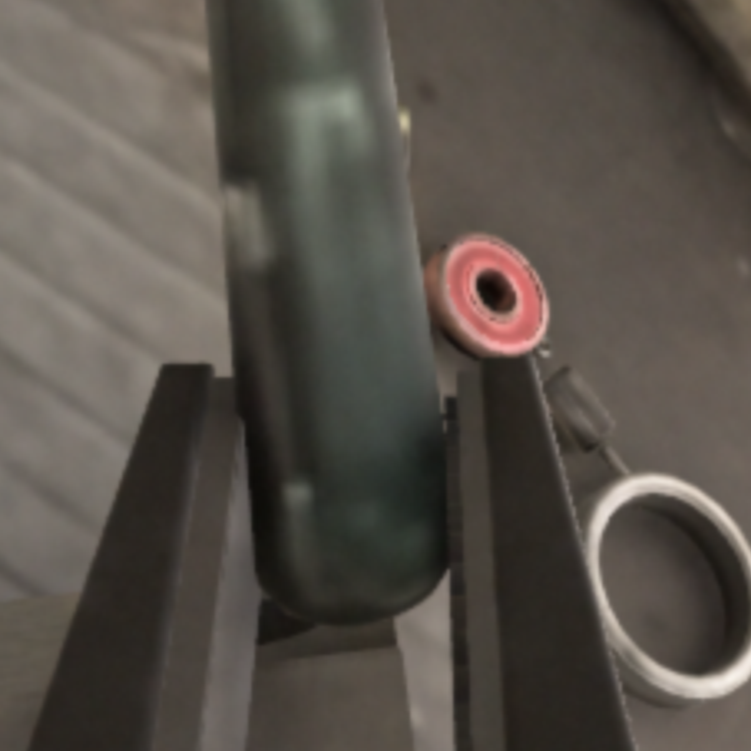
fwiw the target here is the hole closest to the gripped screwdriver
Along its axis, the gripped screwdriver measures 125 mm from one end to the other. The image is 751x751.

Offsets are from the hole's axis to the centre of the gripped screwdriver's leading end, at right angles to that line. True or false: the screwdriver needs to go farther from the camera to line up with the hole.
True

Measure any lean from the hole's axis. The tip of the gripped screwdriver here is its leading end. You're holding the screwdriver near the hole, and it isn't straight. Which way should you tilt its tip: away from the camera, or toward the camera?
toward

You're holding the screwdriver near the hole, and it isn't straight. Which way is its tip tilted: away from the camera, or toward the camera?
away

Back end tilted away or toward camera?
toward

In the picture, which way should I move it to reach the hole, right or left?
left
